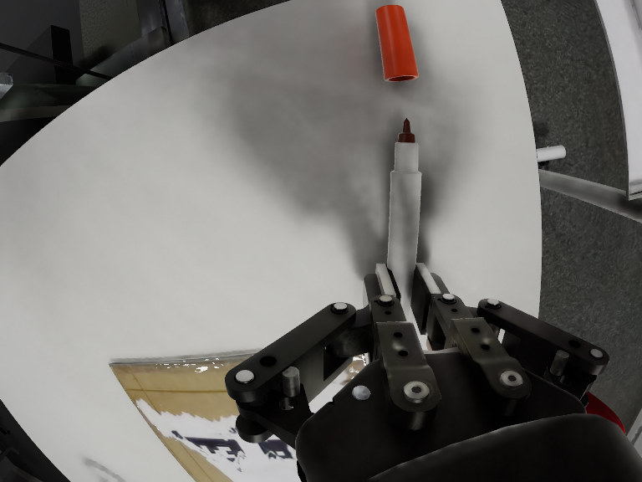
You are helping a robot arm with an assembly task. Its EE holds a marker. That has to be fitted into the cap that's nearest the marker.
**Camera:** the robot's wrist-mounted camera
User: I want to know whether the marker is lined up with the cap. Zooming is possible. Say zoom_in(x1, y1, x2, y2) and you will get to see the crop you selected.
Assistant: zoom_in(330, 50, 460, 180)
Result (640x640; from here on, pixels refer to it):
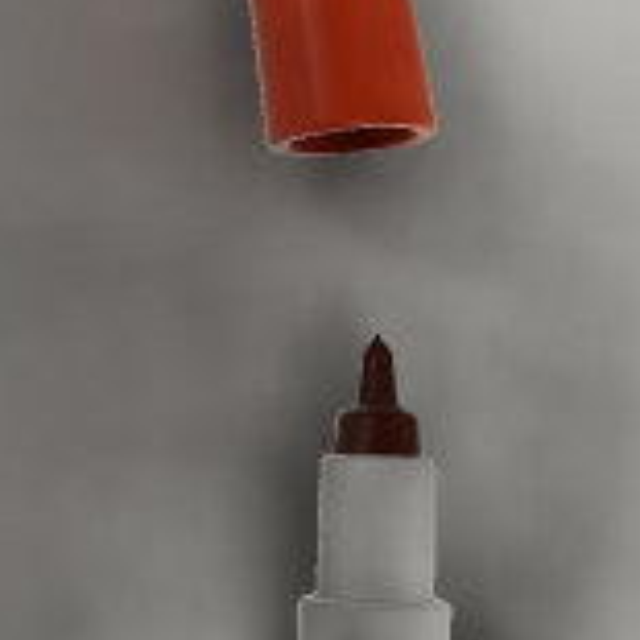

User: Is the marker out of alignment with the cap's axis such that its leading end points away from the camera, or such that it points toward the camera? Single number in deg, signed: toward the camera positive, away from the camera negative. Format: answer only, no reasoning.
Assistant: -2

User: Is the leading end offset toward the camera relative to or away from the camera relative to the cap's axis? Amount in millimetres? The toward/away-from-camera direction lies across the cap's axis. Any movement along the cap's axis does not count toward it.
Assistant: Unclear from this view: probably between 4 mm toward and 6 mm away. I'd look again from closer, or from another side.

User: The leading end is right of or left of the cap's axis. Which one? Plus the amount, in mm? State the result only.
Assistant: 0 mm

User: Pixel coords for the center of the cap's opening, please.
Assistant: (353, 140)

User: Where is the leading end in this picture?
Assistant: (377, 333)

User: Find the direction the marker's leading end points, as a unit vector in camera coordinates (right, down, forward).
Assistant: [-0.02, -0.95, -0.30]

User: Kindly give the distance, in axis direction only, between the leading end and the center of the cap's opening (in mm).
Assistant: 19 mm

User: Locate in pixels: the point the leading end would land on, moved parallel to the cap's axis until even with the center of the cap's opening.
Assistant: (351, 144)

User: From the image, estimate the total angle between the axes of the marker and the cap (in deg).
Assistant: 7 degrees
